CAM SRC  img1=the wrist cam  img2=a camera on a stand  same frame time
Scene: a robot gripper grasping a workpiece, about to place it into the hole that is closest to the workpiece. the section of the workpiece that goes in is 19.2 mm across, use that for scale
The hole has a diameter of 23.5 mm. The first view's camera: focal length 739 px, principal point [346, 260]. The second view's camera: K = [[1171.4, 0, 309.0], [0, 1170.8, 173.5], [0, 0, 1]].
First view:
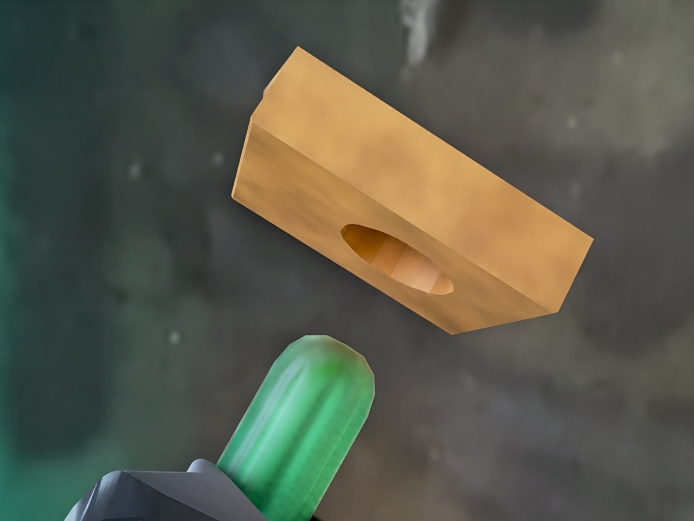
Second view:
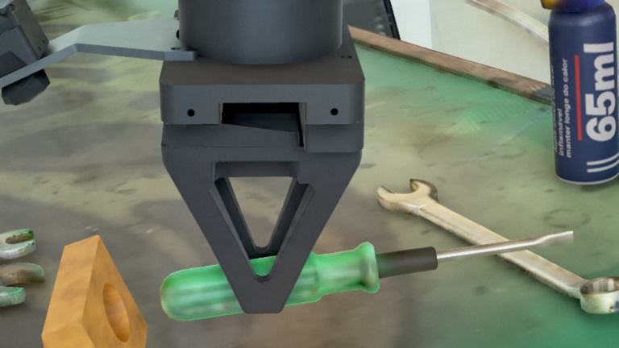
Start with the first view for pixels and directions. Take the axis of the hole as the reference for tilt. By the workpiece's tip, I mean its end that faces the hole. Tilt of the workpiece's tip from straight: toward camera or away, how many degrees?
Toward, 13°

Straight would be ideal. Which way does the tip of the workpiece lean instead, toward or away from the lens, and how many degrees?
Toward the lens, 13°

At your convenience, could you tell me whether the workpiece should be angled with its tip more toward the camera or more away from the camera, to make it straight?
Away
